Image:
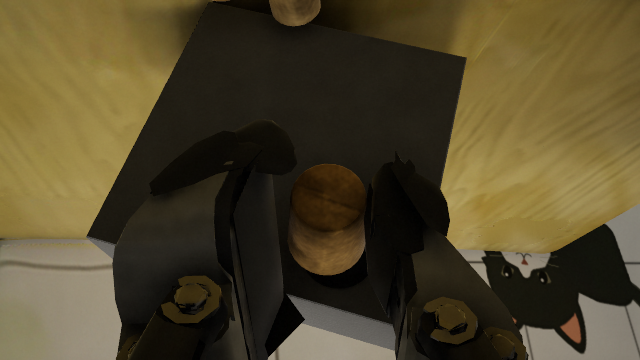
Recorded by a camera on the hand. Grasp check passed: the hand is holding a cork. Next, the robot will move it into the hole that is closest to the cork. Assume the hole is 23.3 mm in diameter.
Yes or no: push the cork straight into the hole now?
No. Move the cork 3.7 mm right. Then slide it straight in.
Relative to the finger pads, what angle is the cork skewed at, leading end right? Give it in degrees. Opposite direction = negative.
-1
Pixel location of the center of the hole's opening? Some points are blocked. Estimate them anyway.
(338, 251)
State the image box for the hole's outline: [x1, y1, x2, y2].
[300, 216, 376, 288]
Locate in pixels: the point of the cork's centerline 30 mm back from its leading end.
(328, 197)
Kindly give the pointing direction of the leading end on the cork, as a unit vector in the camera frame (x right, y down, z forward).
[0.00, 0.41, 0.91]
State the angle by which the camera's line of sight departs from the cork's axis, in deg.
18°
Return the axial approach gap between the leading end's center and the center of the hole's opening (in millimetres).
12.5 mm
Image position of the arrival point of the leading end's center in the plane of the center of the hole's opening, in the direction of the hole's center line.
(326, 251)
